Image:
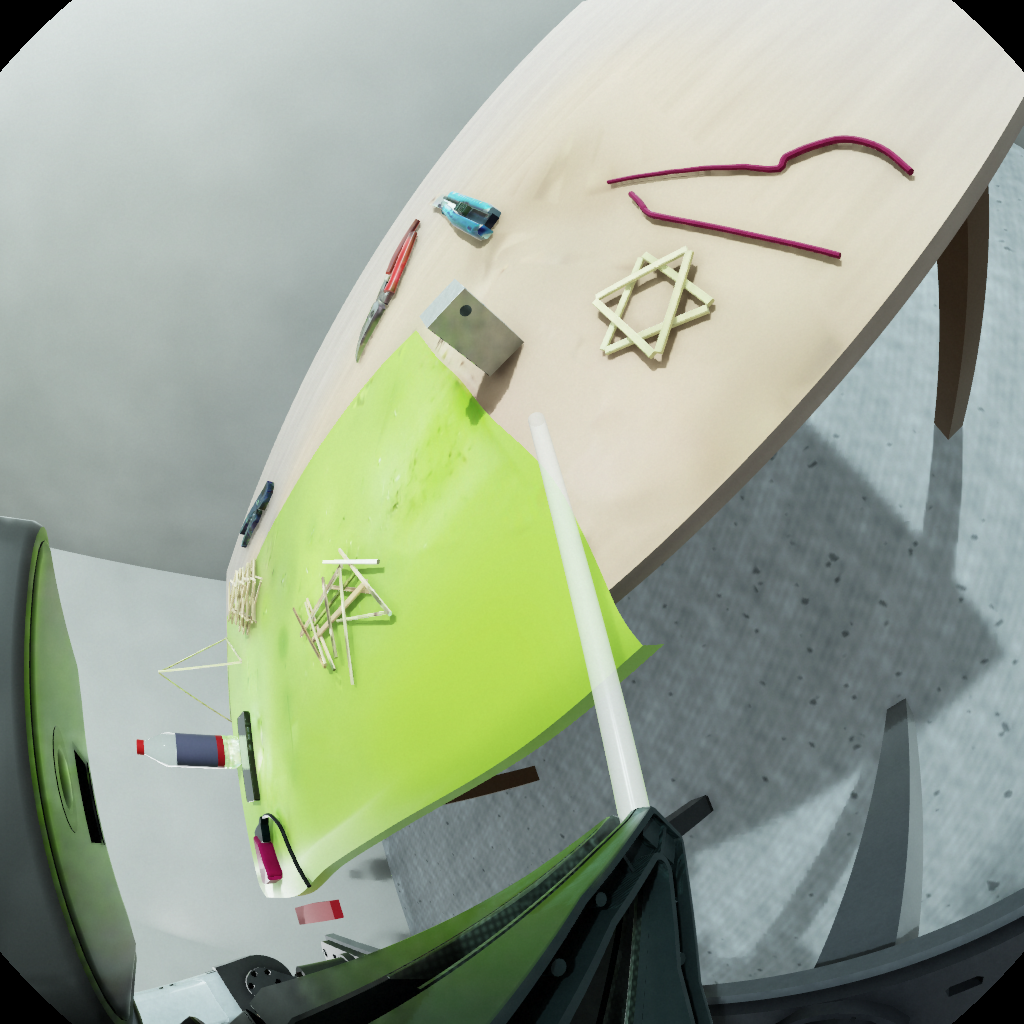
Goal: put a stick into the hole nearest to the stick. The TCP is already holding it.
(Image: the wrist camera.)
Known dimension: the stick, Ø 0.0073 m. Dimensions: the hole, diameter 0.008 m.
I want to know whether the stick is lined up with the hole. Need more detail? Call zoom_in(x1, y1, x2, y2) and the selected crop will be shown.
zoom_in(400, 260, 640, 500)
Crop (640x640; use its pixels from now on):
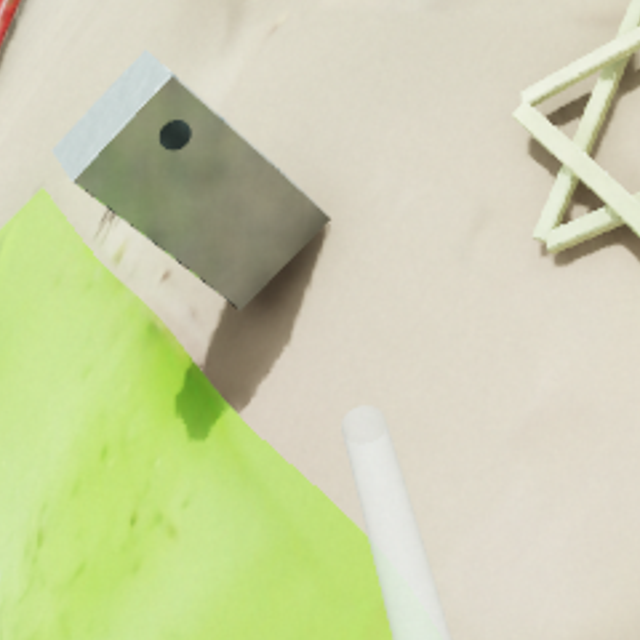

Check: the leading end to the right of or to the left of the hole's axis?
Left

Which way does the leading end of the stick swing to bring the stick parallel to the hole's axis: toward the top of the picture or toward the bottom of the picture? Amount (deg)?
Up, 4 degrees

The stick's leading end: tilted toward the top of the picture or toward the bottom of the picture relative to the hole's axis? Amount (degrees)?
Down, 4 degrees

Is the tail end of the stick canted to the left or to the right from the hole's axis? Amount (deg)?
Left, 16 degrees

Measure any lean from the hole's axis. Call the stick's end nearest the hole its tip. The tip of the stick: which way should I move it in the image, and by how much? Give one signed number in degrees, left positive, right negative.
16°

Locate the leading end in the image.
(363, 425)

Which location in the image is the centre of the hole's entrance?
(175, 135)

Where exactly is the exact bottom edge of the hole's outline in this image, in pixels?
(176, 150)

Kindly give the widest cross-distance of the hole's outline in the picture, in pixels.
33 px

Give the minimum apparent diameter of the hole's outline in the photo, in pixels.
29 px

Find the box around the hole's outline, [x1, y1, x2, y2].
[159, 119, 191, 150]

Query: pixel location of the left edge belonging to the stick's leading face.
(340, 427)

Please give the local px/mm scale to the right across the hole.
4.1

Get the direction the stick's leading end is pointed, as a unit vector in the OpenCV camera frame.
[-0.11, -0.69, 0.71]

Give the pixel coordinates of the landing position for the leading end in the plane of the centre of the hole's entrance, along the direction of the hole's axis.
(138, 141)

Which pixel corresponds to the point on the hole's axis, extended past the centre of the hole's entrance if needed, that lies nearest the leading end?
(414, 413)

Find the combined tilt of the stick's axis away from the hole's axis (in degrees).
17 degrees
